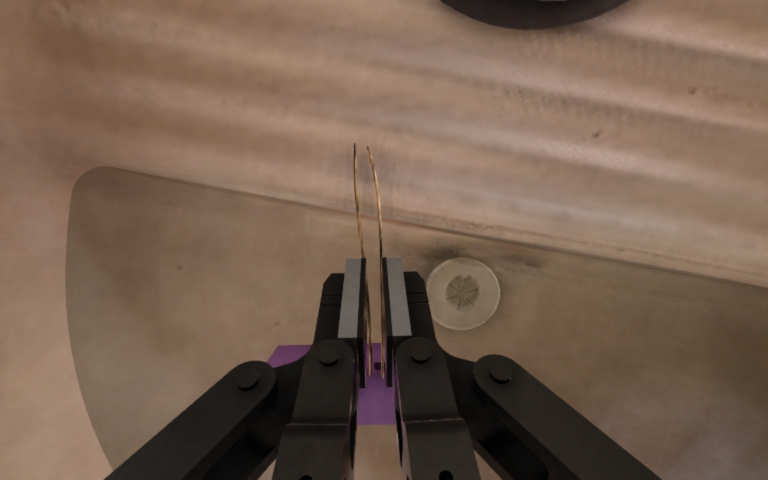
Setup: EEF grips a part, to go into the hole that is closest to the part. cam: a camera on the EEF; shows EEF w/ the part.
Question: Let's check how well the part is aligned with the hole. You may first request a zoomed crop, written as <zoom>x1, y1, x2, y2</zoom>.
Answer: <zoom>320, 290, 450, 420</zoom>
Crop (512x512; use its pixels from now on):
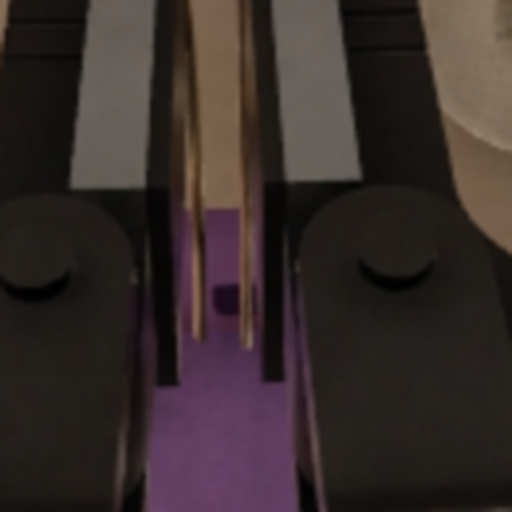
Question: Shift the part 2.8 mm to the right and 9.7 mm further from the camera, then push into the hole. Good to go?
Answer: Yes. It's already straight, so go ahead.
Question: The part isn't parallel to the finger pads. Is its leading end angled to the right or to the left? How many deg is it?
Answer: 2 degrees right
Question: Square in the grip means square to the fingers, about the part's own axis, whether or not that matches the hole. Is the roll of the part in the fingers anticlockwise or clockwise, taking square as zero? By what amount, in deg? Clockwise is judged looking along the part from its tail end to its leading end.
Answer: Unclear from this view: probably between 20 degrees clockwise and 9 degrees anticlockwise. I'd look again from closer, or from another side.
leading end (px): (223, 340)
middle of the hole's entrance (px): (251, 299)
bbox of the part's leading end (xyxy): [194, 328, 253, 351]
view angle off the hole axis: 63 degrees
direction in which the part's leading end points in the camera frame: [0.05, 0.99, 0.13]
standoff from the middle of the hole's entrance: 0.9 mm
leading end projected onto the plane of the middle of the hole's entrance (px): (223, 349)
